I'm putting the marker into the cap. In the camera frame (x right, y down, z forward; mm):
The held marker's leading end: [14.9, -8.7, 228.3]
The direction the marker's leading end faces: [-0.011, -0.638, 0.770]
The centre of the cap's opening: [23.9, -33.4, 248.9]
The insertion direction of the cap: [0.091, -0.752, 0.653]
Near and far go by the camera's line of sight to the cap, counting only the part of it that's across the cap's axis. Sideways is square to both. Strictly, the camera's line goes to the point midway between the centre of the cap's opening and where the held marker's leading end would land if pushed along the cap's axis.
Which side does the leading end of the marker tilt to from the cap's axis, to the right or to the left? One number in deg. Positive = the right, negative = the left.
-6
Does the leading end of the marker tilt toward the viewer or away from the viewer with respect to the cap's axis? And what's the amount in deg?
away, 9 degrees
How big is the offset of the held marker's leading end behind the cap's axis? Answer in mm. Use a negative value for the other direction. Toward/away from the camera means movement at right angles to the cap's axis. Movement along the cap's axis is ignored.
0.5
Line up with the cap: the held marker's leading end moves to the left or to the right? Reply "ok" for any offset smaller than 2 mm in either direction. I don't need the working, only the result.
right
